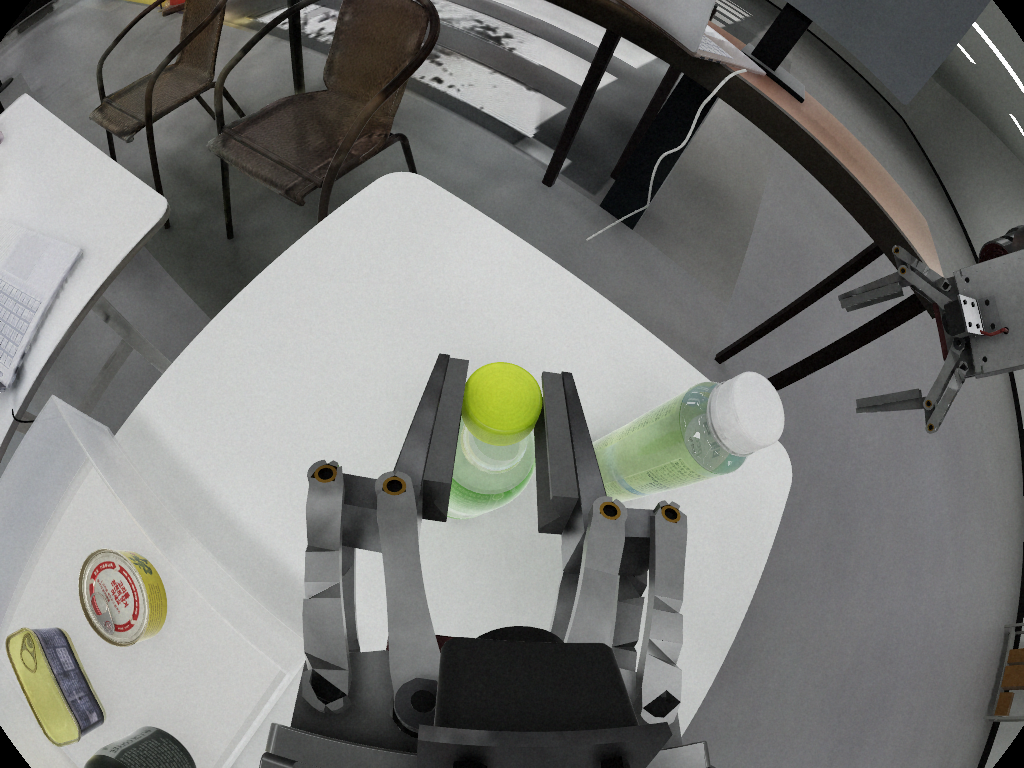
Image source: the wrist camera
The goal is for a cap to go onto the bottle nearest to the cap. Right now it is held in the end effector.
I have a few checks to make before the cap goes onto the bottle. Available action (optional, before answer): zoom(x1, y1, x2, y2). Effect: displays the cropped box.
zoom(430, 340, 560, 470)
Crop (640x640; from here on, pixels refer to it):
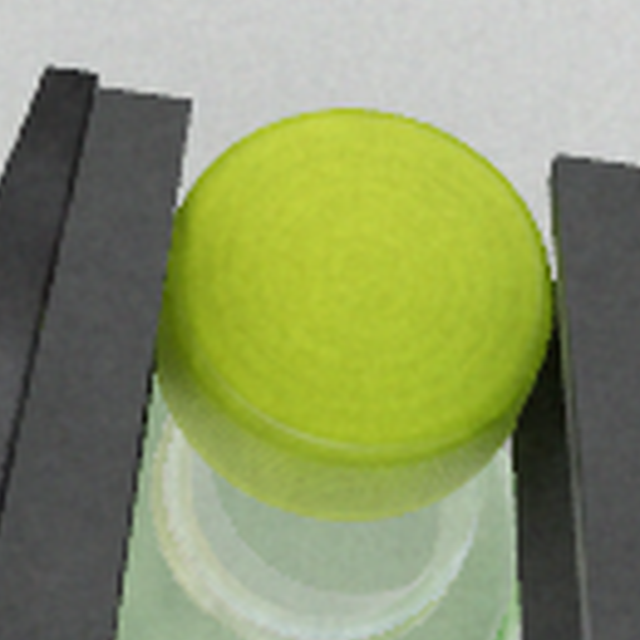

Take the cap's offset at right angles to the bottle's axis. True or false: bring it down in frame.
True

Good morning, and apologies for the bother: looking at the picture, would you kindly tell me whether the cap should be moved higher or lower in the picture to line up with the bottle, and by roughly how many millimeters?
Lower, by 3.5 mm

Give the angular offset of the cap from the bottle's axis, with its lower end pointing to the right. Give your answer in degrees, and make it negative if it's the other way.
6

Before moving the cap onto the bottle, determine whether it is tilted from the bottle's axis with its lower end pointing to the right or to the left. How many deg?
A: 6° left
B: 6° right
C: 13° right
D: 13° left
B

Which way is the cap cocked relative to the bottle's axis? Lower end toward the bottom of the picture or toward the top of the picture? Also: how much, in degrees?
6° down

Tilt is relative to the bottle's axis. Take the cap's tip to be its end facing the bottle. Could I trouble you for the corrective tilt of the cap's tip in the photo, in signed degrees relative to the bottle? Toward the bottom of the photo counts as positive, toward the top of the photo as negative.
-6°
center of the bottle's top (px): (351, 453)
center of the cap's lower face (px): (342, 341)
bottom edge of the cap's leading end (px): (343, 523)
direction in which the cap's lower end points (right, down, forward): [-0.14, 0.45, 0.88]
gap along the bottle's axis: 21.1 mm
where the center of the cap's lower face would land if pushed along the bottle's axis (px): (292, 411)
